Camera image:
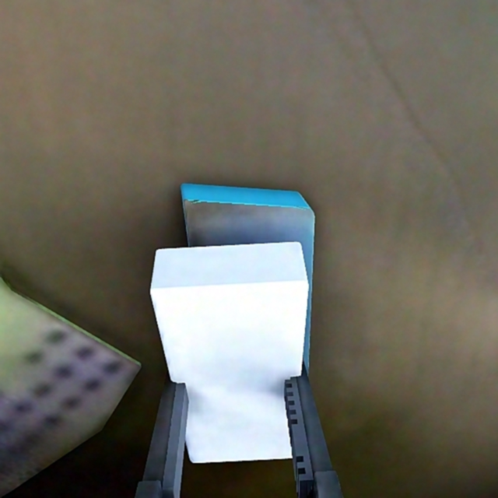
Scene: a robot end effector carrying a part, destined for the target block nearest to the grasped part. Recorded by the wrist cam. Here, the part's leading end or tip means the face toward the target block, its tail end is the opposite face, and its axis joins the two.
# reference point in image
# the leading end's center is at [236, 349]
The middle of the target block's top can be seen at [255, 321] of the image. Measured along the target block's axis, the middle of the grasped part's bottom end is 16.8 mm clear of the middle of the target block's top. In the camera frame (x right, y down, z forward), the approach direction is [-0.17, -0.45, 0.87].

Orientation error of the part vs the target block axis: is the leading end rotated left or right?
right

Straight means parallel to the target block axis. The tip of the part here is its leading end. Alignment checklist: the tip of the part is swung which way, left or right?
right

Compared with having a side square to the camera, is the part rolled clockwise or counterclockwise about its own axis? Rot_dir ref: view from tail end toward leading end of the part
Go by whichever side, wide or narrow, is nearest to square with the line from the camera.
counterclockwise

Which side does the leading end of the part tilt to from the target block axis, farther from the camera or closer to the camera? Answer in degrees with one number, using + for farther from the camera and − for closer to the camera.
-12

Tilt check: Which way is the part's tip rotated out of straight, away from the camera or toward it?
The tip is rotated 12° toward the camera.

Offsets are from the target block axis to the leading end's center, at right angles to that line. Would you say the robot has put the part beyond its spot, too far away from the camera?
No

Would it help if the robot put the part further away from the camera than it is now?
Yes
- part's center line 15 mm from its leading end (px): [237, 382]
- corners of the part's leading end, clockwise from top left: [155, 249], [300, 241], [292, 418], [192, 423]
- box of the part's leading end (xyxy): [155, 241, 300, 423]
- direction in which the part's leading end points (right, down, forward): [-0.04, -0.66, 0.75]
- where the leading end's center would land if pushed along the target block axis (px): [230, 323]
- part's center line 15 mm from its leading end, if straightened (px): [243, 375]
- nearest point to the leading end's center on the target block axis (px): [263, 347]
